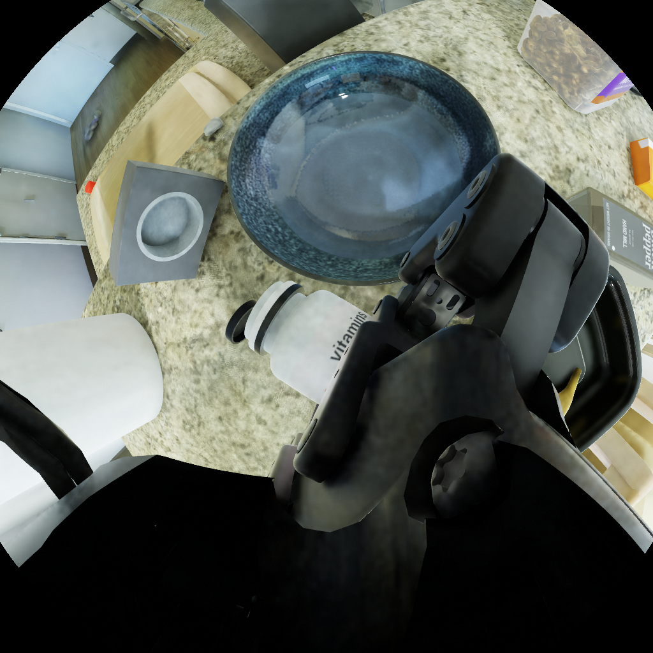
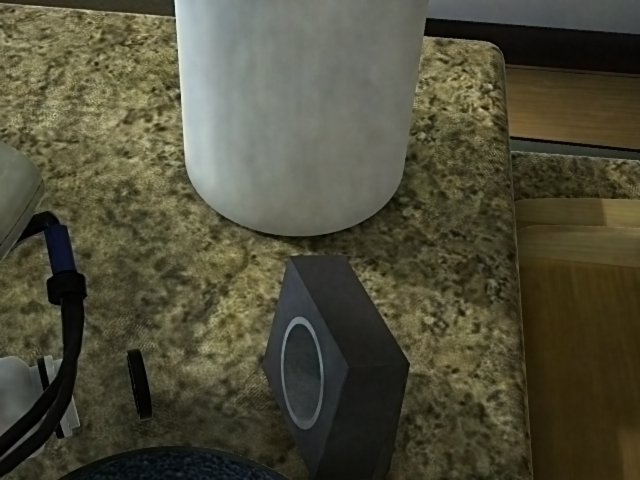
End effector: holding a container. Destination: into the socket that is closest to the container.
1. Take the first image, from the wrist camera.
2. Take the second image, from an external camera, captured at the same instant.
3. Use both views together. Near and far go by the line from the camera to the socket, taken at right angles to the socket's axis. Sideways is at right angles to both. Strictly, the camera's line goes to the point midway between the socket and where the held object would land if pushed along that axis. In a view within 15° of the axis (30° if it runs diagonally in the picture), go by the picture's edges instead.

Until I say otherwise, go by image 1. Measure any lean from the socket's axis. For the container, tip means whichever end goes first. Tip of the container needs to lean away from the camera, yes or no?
Yes

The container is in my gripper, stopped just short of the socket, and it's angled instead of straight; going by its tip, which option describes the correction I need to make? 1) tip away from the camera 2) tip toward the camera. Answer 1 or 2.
1

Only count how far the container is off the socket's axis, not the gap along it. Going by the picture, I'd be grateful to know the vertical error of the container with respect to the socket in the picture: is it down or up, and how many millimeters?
Up, 2.7 mm

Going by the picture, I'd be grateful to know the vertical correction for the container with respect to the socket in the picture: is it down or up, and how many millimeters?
Down, 2.7 mm
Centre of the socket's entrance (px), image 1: (171, 227)
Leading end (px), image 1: (264, 310)
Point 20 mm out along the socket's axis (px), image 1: (180, 237)
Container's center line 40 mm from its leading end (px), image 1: (331, 352)
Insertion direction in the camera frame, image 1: [-0.73, -0.59, 0.35]
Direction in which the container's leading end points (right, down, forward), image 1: [-0.85, -0.52, 0.08]
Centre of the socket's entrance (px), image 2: (301, 372)
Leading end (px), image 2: (71, 392)
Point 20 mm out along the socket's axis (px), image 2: (266, 375)
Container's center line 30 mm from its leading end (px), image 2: (9, 409)
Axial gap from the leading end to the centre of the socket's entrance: 122.0 mm
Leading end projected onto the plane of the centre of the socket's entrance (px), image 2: (302, 377)
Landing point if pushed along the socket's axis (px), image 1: (173, 224)
